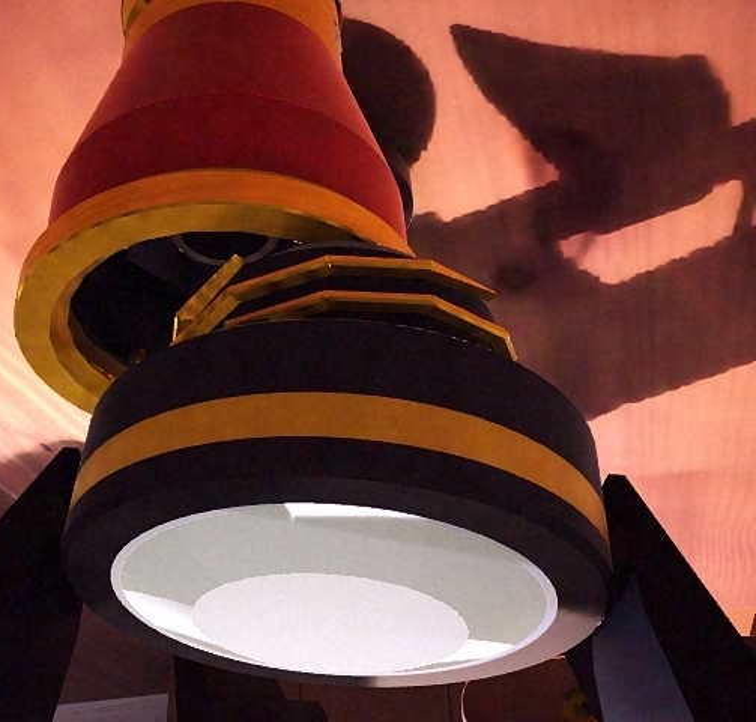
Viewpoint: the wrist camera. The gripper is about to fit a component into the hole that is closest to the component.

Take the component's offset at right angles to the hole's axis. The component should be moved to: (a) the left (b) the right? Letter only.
a
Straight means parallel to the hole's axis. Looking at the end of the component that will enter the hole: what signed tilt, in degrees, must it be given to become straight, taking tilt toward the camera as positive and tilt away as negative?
2°
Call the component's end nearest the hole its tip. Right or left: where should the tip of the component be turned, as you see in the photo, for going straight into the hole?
left
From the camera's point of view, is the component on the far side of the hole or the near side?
The near side
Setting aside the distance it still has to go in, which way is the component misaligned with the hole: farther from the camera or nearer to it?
Nearer
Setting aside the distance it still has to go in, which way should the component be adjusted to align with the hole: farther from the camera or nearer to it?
Farther
